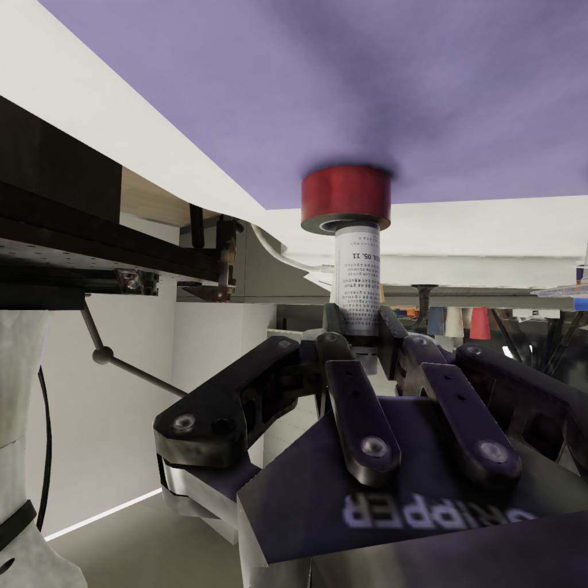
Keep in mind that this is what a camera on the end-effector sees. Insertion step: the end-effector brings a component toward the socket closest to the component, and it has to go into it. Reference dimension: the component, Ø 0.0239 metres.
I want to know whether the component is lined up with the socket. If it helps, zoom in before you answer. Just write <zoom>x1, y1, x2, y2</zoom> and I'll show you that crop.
<zoom>260, 180, 490, 410</zoom>
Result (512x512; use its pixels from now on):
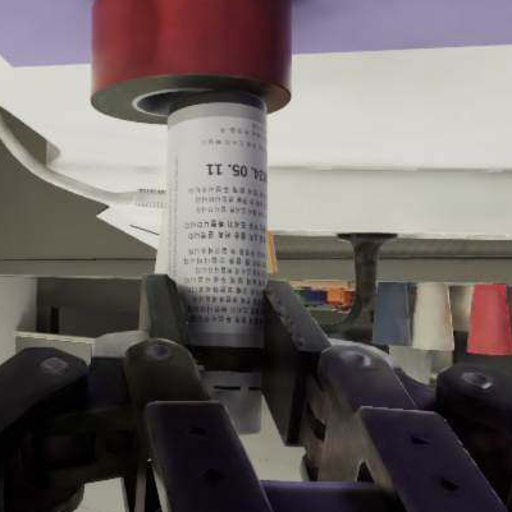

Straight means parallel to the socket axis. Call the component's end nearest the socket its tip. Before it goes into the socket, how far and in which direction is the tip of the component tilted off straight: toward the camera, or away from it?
6° away from the camera

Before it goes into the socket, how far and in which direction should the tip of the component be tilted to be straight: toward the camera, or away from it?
6° toward the camera

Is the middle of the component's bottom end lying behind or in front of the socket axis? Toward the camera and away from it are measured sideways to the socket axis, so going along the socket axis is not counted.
In front

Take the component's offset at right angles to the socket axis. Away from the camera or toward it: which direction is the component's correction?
Away from the camera.

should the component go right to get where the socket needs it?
no

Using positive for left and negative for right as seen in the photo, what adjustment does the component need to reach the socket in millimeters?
+7.0 mm
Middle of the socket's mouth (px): [188, 104]
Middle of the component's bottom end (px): [216, 105]
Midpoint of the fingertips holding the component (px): [211, 316]
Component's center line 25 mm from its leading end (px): [215, 204]
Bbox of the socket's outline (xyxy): [137, 90, 240, 116]
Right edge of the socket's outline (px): [241, 103]
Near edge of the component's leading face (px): [218, 87]
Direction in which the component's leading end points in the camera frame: [0.04, -0.99, 0.14]
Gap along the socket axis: 3.1 mm
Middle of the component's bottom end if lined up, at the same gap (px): [188, 115]
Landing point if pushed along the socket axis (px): [217, 92]
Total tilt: 6°
